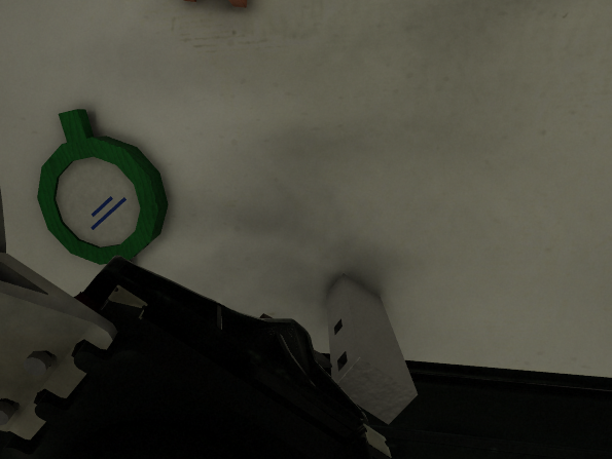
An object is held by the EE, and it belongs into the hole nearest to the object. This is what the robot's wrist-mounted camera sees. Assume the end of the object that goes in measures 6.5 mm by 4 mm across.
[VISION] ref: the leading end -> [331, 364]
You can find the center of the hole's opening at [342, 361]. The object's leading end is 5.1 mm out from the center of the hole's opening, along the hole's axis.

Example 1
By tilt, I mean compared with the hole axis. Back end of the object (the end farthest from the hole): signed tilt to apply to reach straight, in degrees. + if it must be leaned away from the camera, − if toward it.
22°
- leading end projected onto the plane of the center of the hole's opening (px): [338, 369]
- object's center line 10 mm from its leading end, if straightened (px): [316, 355]

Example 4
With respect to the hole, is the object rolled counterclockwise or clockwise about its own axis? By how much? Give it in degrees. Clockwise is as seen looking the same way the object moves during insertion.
Can't tell exactly from this view: probably between 23° clockwise and 19° counterclockwise. A closer look or another angle would help.
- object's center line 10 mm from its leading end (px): [318, 358]

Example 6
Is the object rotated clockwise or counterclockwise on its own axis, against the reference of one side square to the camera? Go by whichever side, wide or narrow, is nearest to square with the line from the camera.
clockwise
